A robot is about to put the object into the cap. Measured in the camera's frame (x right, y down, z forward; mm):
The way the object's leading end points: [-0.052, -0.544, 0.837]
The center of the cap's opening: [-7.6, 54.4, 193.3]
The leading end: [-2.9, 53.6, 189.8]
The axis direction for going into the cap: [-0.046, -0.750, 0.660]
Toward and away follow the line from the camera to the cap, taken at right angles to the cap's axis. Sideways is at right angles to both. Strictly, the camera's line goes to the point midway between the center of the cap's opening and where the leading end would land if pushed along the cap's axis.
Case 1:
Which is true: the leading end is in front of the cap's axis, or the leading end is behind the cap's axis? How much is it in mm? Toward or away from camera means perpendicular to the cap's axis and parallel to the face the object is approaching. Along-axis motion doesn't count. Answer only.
3.2 mm in front
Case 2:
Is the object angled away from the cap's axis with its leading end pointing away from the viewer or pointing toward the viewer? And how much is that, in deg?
16° away
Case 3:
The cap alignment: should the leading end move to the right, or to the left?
Left
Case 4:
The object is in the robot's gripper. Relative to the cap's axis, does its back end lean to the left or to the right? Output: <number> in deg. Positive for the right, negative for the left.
0
